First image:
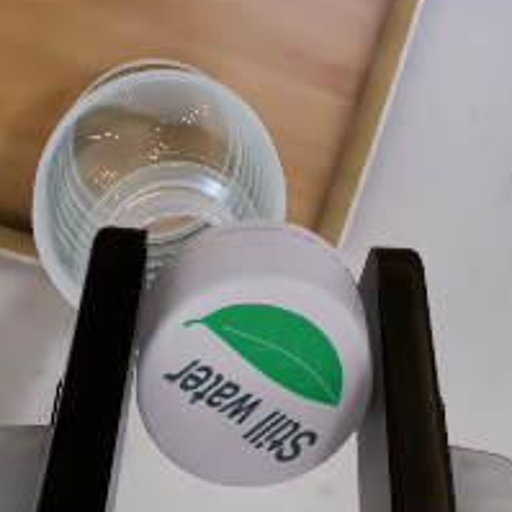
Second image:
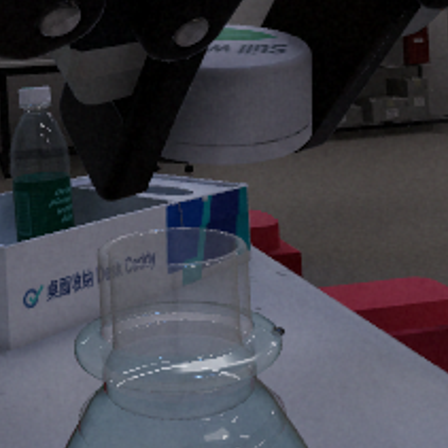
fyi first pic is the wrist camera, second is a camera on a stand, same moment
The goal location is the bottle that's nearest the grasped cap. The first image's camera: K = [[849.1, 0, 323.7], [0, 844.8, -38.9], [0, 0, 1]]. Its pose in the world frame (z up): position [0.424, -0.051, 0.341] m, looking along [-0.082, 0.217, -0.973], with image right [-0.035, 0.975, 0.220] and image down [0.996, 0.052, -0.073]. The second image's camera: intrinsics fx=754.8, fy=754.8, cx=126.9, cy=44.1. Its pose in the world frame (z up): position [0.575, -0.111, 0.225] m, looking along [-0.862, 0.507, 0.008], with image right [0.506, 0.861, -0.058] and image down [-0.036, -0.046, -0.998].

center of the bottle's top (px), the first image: (176, 281)
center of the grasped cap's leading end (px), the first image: (253, 319)
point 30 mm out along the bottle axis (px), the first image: (187, 347)
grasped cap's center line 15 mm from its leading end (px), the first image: (256, 384)
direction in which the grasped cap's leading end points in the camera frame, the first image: [-0.11, -0.16, 0.98]
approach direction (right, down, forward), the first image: [-0.22, 0.07, 0.97]
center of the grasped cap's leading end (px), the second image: (215, 127)
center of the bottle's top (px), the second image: (171, 245)
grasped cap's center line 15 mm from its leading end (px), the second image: (216, 45)
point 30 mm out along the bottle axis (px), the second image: (161, 68)
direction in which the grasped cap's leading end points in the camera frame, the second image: [0.02, 0.97, 0.25]
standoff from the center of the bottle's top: 18.8 mm
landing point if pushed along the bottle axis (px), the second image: (222, 234)
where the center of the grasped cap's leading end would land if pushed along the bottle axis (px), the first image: (237, 282)
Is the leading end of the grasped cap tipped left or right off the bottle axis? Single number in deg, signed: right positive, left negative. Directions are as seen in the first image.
10
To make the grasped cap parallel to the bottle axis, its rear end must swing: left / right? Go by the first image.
right
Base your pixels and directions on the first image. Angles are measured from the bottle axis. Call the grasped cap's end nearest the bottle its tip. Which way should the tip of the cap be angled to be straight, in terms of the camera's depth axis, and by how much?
Away from the camera, 11°
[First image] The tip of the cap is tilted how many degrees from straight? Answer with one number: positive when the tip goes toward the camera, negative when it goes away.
+11°
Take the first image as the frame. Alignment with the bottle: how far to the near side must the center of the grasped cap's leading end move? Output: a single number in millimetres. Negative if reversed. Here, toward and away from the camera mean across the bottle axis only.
3.8
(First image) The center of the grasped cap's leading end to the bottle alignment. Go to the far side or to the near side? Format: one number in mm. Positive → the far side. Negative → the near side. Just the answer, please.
-3.8
